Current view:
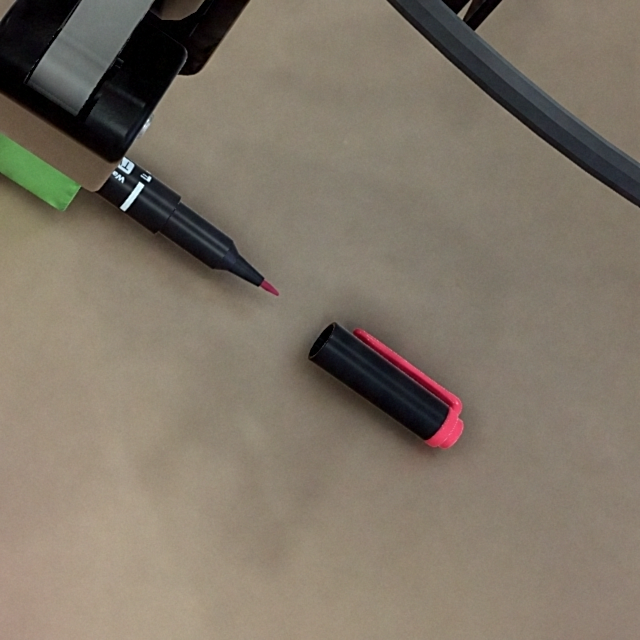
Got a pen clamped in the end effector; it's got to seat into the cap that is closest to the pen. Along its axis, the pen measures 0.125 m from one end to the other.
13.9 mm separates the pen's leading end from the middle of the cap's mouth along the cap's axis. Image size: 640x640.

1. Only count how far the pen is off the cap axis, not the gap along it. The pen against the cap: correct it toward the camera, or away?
toward the camera
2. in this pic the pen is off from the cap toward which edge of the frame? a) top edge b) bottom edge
a
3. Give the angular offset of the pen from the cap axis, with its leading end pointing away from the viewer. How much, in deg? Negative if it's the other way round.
0.5
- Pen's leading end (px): (279, 295)
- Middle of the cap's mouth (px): (321, 340)
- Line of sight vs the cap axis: 77.4°
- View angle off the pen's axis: 79.1°
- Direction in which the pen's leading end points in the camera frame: [0.79, 0.57, 0.22]
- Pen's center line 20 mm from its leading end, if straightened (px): (209, 244)
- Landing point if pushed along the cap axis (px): (326, 329)
